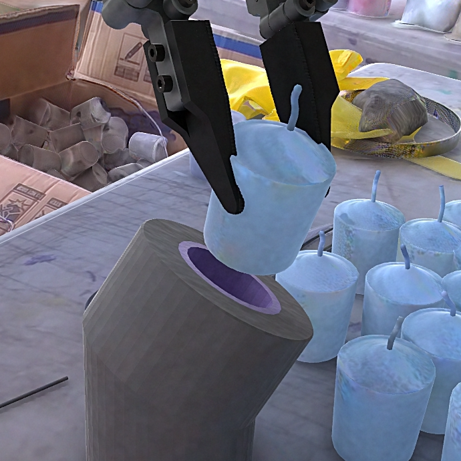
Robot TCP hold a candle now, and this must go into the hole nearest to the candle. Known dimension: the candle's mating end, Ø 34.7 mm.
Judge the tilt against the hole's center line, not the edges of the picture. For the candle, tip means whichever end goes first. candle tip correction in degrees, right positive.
-12
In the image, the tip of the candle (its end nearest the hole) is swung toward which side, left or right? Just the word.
right
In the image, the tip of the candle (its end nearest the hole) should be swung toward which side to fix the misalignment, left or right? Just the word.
left
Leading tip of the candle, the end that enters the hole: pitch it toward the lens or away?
Toward the lens
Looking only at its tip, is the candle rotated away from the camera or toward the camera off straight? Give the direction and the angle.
Away from the camera, 26°
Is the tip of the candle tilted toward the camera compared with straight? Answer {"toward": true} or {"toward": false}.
{"toward": false}
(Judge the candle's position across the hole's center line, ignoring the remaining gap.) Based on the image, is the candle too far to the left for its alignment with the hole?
Yes
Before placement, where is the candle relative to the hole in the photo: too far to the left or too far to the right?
It's too far to the left.
